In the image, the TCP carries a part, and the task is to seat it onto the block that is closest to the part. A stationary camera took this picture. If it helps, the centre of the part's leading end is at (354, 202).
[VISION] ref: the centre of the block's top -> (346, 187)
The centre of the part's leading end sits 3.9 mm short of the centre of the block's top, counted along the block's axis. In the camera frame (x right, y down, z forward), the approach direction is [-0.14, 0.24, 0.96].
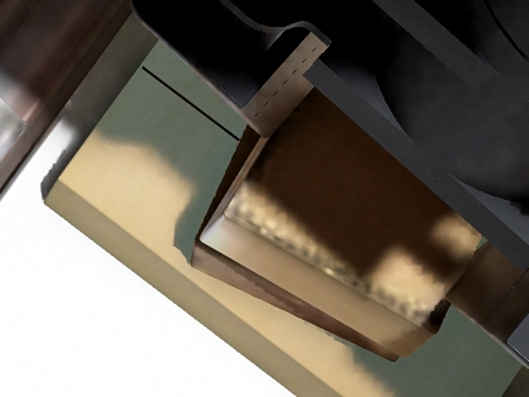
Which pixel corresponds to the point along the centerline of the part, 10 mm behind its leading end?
(366, 190)
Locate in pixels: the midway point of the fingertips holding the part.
(355, 193)
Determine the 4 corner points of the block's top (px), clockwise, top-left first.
(286, 34), (495, 134), (405, 343), (192, 241)
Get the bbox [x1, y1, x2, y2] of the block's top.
[192, 34, 495, 343]
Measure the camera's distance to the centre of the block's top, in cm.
60.1 cm
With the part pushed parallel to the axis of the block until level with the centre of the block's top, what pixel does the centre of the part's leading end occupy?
(350, 206)
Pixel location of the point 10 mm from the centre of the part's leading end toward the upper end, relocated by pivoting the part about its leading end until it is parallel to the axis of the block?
(365, 192)
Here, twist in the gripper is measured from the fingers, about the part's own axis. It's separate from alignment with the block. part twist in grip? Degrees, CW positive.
-10°
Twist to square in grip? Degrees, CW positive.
+10°
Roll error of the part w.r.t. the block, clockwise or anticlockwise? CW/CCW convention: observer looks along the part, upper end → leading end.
clockwise
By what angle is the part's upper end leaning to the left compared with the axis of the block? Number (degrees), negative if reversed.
-1
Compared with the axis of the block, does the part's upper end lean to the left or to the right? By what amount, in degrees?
right, 1 degree
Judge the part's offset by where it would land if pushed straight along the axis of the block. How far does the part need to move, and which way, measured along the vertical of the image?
3.9 mm toward the top
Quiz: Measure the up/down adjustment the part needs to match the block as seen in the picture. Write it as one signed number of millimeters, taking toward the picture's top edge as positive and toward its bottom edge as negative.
+3.9 mm
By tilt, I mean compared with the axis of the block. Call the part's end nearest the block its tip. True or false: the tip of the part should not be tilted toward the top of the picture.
False
